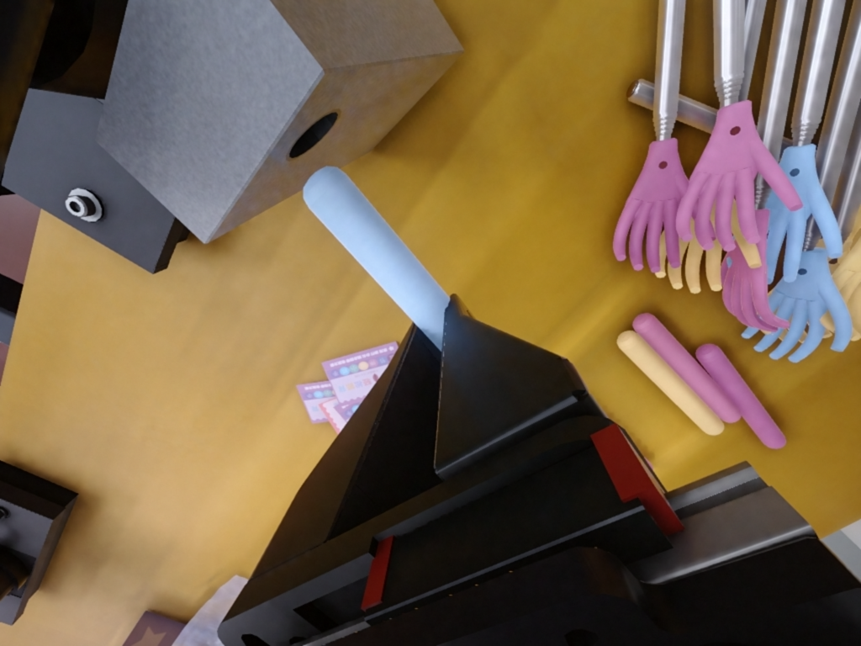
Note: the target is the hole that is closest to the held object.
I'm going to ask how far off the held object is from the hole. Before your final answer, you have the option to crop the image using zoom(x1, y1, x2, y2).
zoom(210, 100, 470, 360)
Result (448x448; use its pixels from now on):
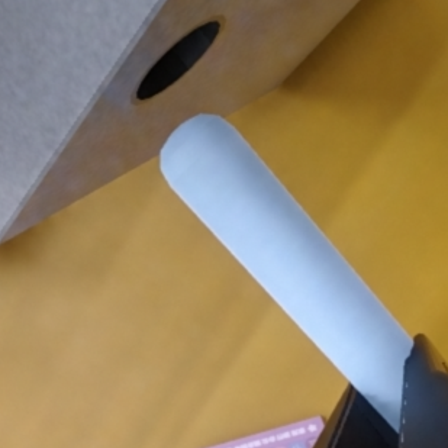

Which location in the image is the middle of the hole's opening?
(178, 61)

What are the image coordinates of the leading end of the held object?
(178, 128)

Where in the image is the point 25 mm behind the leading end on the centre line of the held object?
(288, 254)

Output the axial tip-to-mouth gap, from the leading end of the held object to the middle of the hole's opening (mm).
6.5 mm

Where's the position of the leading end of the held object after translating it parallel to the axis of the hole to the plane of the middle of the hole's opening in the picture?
(146, 91)

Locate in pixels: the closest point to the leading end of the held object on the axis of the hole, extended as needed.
(210, 99)

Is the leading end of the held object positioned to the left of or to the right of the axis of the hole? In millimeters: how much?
left, 6.6 mm

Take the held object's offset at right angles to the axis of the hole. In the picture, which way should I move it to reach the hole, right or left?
right

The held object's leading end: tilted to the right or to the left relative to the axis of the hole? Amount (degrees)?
0°
